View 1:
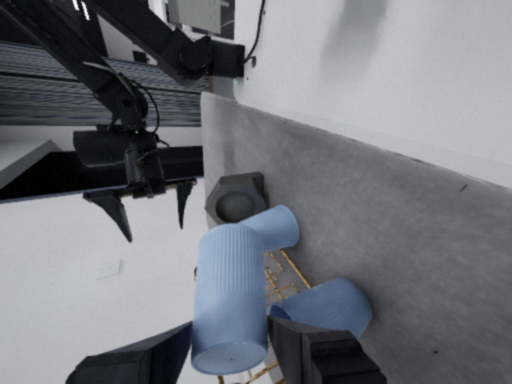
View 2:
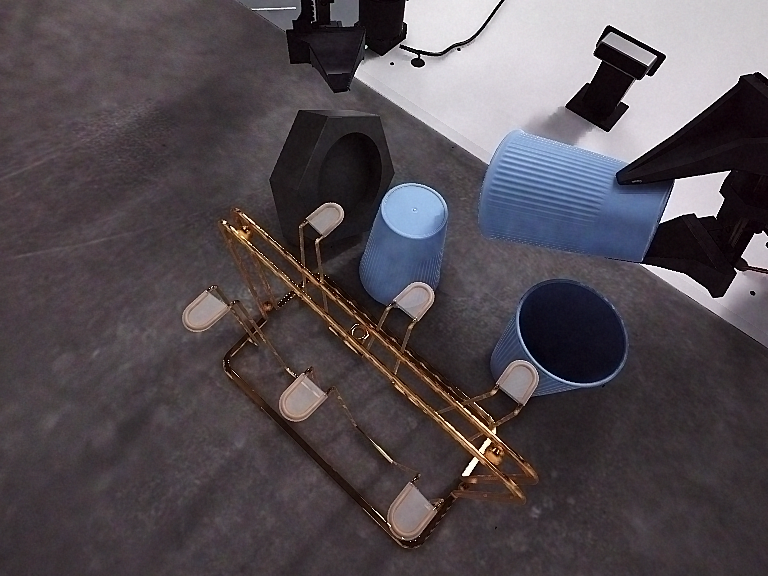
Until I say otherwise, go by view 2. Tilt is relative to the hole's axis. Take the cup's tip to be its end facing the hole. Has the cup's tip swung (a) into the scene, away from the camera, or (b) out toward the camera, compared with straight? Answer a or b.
b
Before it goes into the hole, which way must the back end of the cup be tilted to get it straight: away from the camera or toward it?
The back end must be tilted 2° toward the camera.
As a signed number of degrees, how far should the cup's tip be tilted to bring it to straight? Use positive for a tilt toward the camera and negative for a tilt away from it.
-2°
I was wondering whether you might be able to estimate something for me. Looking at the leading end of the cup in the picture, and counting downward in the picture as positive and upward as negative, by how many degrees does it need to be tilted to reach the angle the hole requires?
-2°
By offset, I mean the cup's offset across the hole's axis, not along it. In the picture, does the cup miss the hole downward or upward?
It misses upward in the picture.
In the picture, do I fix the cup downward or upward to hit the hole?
Fix it downward in the picture.
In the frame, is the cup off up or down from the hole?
up
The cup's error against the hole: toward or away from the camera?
Away
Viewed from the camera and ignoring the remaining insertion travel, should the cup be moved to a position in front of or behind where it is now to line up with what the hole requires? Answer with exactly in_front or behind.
in_front
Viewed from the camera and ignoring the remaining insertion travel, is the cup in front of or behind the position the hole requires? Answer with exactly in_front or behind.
behind
